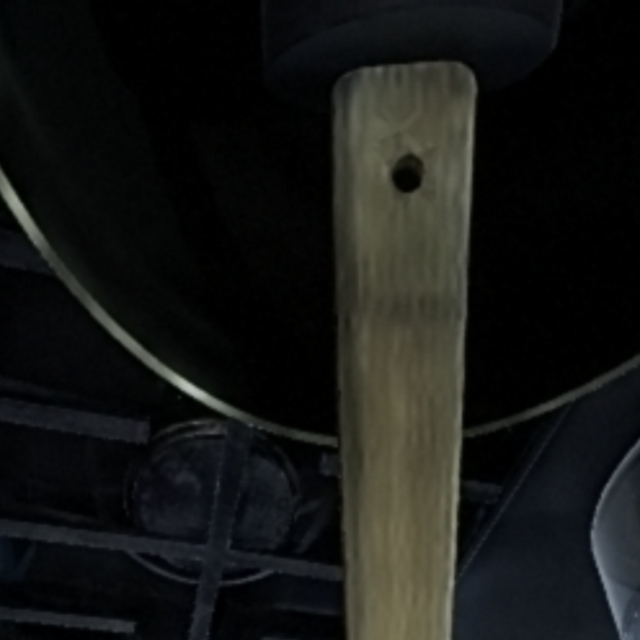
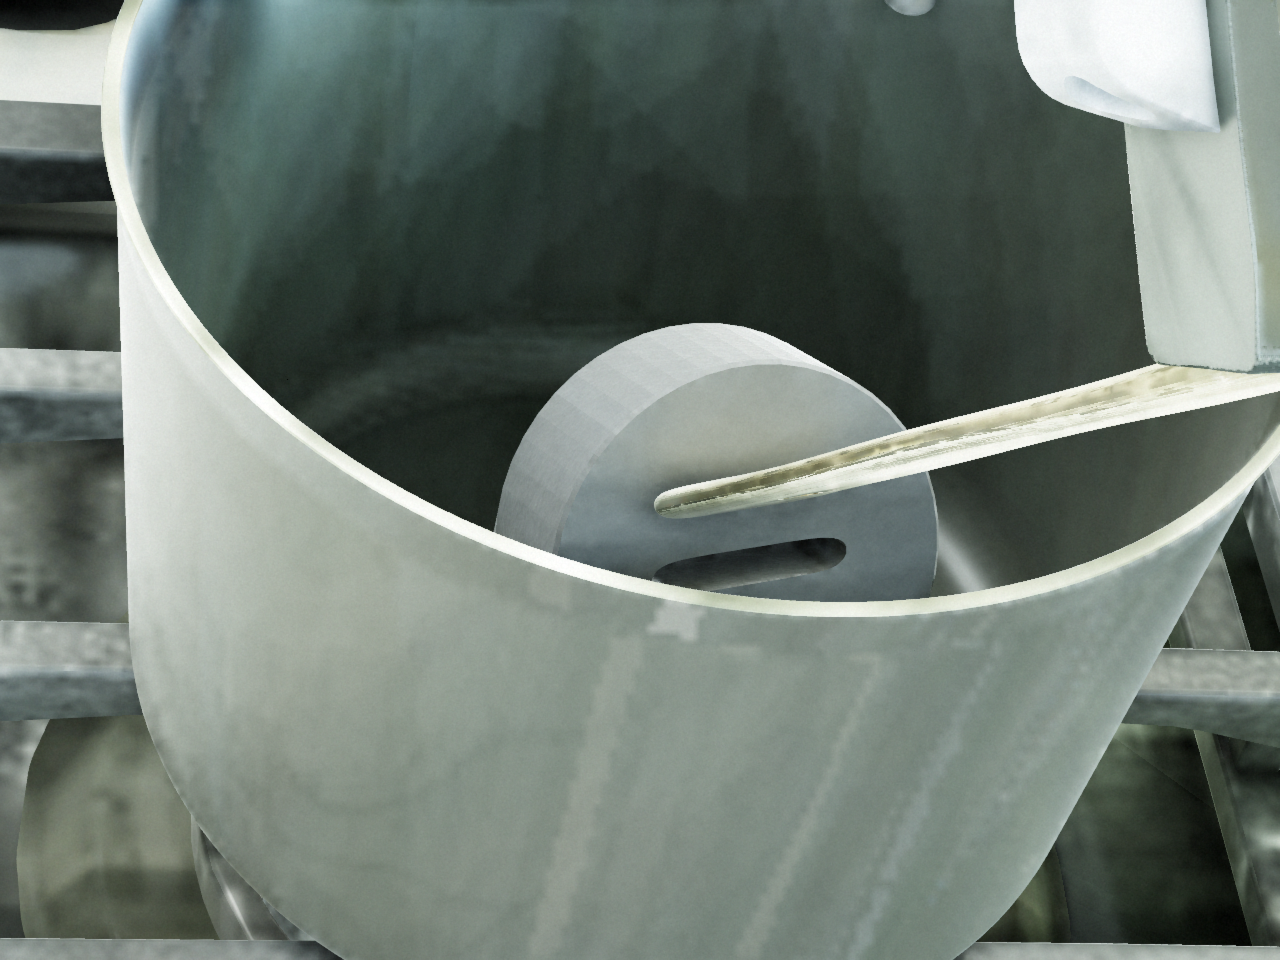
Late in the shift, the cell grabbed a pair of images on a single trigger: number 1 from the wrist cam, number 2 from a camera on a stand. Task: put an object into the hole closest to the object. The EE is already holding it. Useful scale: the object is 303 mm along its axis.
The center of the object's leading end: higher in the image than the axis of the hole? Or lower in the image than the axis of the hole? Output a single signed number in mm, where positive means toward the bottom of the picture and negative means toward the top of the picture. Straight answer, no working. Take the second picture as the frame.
-12
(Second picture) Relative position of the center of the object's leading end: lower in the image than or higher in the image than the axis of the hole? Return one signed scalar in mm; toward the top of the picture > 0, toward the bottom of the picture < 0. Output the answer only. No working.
12
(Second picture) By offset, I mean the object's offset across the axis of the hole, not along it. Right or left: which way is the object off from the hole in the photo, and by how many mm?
Left, 3 mm
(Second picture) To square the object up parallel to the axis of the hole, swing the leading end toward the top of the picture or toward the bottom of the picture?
up
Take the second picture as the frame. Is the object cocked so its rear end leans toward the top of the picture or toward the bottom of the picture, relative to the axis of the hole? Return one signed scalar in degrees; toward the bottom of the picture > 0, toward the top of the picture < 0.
-22
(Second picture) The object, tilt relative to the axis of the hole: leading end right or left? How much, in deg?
0°
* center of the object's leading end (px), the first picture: (402, 73)
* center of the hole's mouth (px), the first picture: (403, 70)
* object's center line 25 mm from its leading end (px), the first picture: (403, 220)
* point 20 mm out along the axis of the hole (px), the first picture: (395, 199)
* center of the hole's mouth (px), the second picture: (749, 566)
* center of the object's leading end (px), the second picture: (742, 493)
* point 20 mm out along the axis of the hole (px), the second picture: (808, 608)
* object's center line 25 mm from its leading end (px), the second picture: (814, 471)
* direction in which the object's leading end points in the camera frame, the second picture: [-0.35, 0.12, 0.93]
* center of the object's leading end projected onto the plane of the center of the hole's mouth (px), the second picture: (733, 487)
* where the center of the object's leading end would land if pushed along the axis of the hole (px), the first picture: (404, 48)
